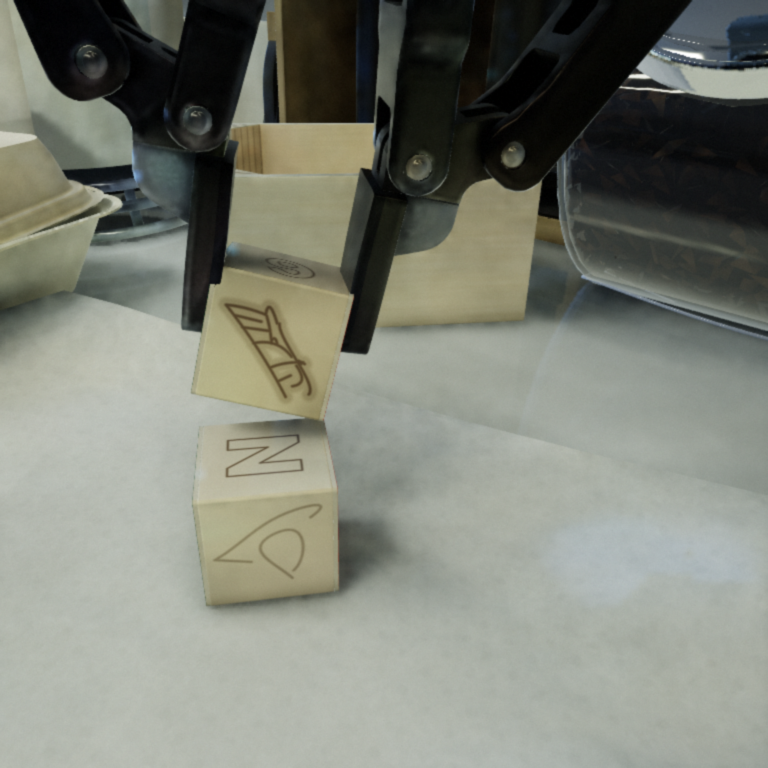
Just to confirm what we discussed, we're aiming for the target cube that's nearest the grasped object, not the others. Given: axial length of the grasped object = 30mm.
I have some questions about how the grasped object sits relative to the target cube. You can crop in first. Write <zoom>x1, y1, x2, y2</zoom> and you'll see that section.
<zoom>130, 180, 470, 520</zoom>
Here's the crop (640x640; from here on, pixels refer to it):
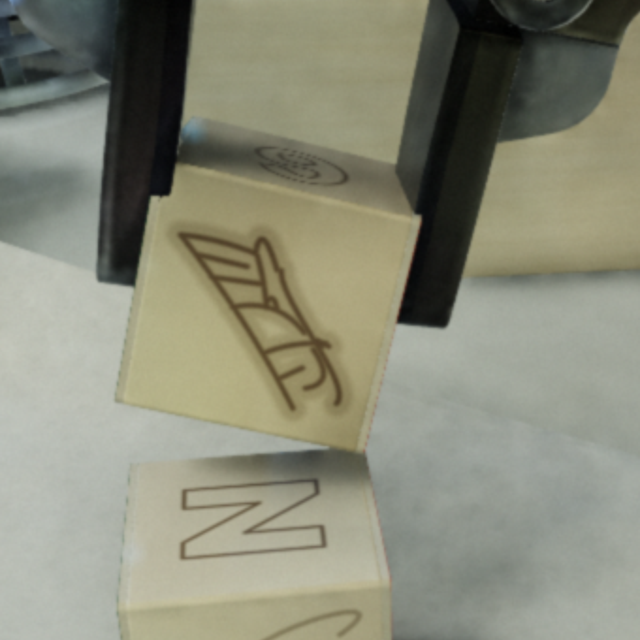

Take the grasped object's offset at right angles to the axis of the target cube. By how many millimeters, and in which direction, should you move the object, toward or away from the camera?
18.5 mm toward the camera

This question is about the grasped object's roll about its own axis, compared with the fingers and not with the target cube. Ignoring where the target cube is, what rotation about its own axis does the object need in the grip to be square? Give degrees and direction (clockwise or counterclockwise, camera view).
6° counterclockwise

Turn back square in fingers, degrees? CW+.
-6°

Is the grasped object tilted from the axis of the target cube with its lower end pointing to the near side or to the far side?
near side

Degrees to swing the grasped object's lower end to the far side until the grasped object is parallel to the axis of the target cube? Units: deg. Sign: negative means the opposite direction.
6

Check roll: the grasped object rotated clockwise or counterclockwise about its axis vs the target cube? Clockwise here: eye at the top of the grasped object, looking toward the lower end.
clockwise

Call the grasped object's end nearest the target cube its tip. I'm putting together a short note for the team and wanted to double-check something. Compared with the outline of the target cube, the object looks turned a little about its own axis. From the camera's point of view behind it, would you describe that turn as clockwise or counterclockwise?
Clockwise

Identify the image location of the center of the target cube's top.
(252, 517)

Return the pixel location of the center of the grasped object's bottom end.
(252, 386)

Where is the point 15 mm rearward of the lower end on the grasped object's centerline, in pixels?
(275, 276)

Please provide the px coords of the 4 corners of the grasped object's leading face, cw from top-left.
(155, 325), (366, 371), (363, 456), (113, 404)

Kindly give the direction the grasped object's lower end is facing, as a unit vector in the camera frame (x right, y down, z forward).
[-0.25, 0.91, 0.33]

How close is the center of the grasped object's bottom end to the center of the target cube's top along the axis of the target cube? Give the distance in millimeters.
7.5 mm

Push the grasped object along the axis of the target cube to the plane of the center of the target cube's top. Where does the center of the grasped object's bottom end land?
(255, 436)
